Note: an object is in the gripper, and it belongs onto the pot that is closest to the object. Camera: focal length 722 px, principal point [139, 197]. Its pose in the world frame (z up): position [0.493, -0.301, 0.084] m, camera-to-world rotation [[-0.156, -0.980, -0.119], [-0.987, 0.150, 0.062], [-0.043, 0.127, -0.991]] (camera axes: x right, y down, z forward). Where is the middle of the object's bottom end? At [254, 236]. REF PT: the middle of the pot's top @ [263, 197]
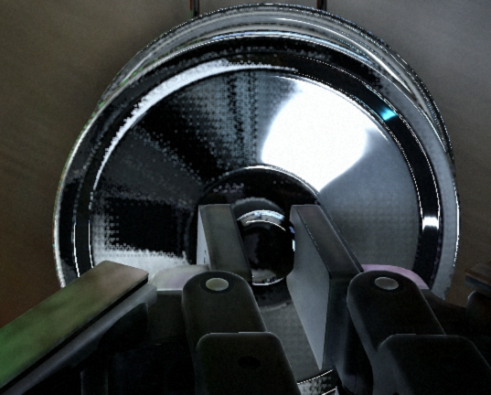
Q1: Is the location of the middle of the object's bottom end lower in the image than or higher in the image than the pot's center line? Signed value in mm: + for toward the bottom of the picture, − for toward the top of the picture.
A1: +7.9

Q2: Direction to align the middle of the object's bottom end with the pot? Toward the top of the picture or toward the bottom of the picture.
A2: up

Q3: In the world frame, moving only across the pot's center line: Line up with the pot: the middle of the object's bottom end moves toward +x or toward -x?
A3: +x

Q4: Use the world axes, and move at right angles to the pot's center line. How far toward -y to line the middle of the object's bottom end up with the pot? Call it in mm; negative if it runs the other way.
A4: +4.8

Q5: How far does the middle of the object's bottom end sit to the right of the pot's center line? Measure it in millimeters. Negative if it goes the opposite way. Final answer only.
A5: -3.7

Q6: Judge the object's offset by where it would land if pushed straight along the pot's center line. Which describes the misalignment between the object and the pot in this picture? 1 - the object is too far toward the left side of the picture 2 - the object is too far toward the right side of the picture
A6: 1

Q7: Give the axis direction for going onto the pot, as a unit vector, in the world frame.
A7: [0.00, 0.00, -1.00]

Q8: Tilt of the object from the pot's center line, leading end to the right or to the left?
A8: left

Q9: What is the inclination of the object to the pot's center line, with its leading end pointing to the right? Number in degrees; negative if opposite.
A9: -2

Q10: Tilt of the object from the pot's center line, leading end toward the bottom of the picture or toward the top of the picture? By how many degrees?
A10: 4° up

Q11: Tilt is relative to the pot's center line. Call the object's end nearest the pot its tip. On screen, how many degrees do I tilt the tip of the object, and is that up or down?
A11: 4°, down

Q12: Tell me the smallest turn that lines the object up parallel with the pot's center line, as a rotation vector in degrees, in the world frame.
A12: [-2, 4, 0]

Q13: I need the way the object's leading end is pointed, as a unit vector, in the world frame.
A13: [0.08, 0.03, -1.00]
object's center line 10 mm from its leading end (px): [261, 247]
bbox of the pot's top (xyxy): [74, 1, 456, 380]
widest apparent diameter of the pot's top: 385 px
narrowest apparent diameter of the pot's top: 375 px
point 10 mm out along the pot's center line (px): [268, 202]
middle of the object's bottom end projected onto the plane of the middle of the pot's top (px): [248, 227]
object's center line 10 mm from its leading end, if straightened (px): [259, 244]
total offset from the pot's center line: 8.7 mm
